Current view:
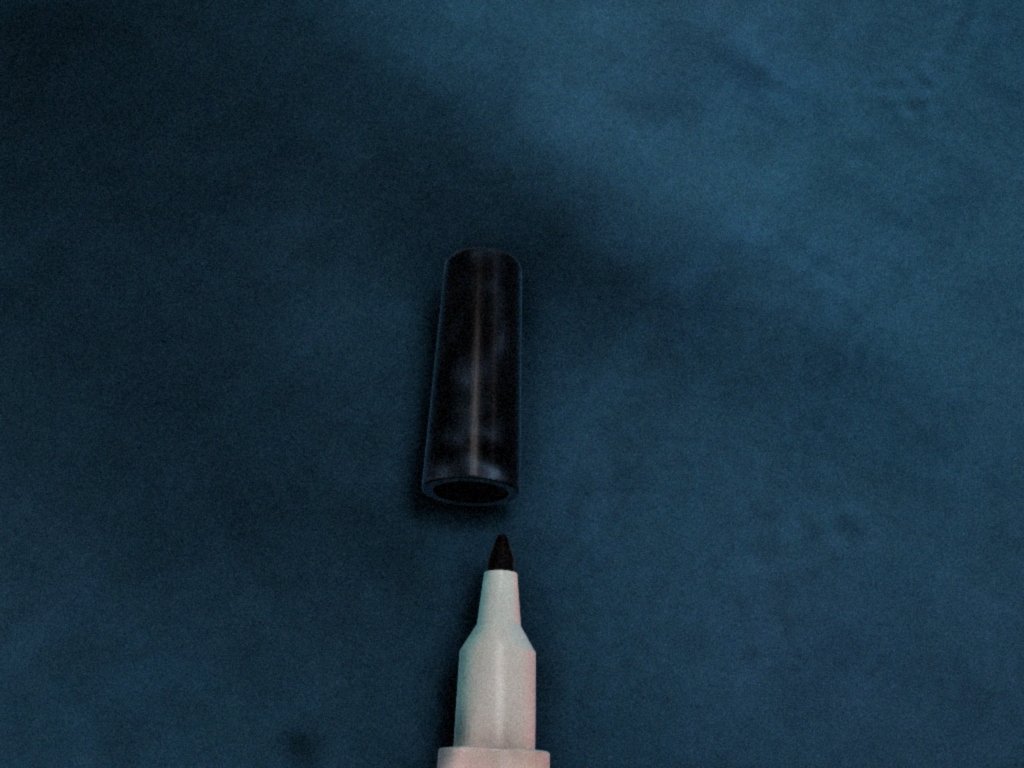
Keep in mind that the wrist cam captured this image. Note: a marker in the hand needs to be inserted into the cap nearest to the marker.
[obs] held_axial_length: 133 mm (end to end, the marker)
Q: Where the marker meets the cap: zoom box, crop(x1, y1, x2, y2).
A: crop(370, 420, 690, 740)
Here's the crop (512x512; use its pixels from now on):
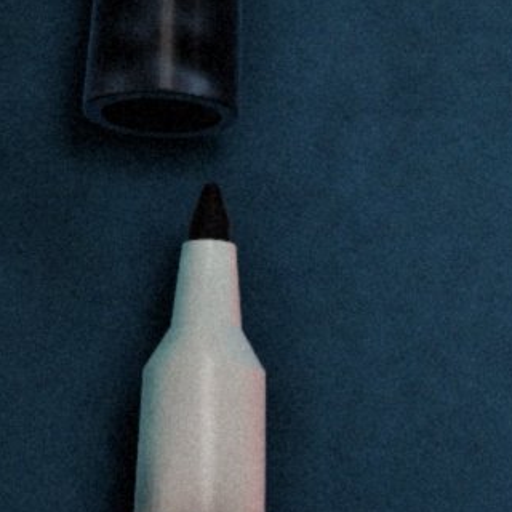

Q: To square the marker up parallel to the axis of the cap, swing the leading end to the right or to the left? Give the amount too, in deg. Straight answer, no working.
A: 0 deg

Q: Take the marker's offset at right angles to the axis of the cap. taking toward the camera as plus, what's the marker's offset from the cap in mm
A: +4.0 mm

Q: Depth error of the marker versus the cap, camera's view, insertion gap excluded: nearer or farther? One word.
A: nearer

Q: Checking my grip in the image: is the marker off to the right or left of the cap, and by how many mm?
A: Right, 5.4 mm

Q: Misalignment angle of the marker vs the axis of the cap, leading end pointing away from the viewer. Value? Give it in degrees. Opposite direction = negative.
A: 0

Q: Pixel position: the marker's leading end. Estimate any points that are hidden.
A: (211, 185)

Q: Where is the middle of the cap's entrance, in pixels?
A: (161, 115)

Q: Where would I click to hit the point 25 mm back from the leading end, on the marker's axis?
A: (201, 448)

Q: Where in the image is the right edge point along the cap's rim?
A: (221, 118)

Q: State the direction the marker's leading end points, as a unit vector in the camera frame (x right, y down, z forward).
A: [0.03, -0.92, 0.39]

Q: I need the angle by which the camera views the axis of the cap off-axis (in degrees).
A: 73 deg

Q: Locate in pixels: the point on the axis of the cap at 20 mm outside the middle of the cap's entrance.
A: (150, 311)

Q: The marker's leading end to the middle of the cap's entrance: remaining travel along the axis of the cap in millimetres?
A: 8.1 mm

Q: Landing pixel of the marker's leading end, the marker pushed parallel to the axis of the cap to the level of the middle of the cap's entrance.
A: (214, 107)

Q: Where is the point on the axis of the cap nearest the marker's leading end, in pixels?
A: (156, 192)

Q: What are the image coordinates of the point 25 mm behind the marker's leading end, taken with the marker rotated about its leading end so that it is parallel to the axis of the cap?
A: (200, 448)

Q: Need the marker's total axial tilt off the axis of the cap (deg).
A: 0 deg
